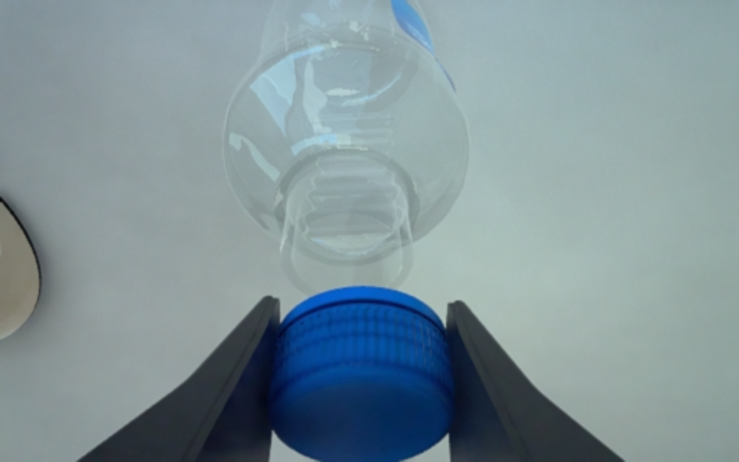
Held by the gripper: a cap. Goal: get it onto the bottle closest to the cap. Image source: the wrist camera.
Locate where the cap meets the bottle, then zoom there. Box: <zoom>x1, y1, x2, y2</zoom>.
<zoom>200, 72, 590, 462</zoom>
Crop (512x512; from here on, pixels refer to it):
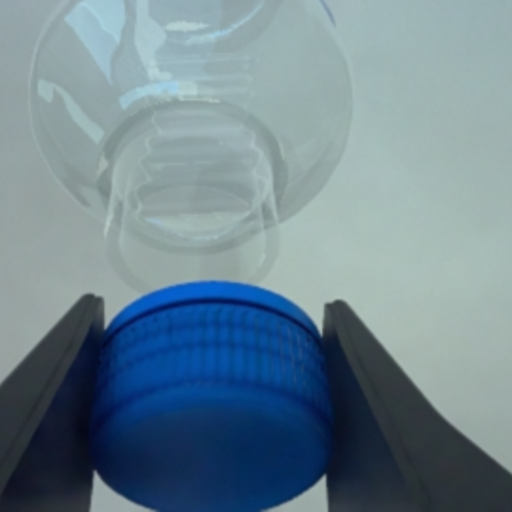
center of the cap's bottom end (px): [211, 356]
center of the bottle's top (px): [192, 246]
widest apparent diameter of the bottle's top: 176 px
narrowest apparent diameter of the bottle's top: 134 px
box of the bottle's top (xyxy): [103, 173, 280, 307]
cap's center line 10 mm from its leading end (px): [212, 418]
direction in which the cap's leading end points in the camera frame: [-0.02, -0.65, 0.76]
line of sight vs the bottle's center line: 41°
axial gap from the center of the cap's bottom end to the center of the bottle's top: 13.6 mm
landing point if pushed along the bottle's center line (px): [209, 289]
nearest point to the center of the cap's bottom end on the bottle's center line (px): [192, 312]
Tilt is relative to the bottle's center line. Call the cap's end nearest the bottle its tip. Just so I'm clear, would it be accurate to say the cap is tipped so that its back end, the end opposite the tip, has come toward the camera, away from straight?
No
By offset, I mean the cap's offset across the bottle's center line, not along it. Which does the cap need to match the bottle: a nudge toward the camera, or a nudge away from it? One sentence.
It needs a nudge toward the camera.
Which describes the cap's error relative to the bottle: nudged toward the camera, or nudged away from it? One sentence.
It's nudged away from the camera.
